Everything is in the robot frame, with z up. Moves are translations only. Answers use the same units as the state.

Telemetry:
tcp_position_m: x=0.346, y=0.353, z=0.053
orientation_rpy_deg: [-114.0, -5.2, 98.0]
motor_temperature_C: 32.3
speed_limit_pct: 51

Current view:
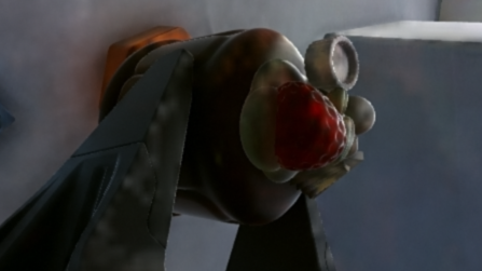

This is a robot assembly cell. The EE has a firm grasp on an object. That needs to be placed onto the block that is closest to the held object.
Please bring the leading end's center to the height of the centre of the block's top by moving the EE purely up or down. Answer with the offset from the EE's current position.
x=0.000, y=0.000, z=-0.014
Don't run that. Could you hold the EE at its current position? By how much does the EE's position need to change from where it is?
x=0.000, y=0.000, z=0.000
